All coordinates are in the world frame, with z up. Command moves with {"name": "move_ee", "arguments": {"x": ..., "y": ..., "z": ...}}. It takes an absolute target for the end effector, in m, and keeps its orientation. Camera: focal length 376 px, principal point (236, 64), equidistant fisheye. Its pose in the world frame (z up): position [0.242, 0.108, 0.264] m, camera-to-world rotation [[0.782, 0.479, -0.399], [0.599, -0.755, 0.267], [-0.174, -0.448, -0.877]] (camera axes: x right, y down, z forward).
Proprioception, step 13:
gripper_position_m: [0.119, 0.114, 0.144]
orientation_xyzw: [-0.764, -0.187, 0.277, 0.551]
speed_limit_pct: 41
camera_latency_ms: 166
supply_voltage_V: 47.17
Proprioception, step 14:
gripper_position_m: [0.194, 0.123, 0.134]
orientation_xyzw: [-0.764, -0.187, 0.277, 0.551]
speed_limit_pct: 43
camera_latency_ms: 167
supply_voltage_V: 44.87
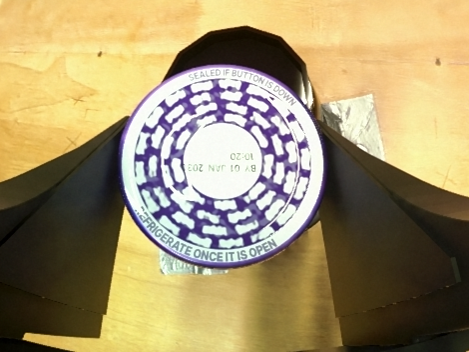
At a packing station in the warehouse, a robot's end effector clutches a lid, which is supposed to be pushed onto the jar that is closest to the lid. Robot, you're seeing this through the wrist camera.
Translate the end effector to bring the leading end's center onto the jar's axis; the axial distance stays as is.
{"name": "move_ee", "arguments": {"x": 0.176, "y": 0.148, "z": 0.134}}

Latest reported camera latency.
167 ms

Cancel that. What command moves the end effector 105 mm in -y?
{"name": "move_ee", "arguments": {"x": 0.194, "y": 0.018, "z": 0.134}}
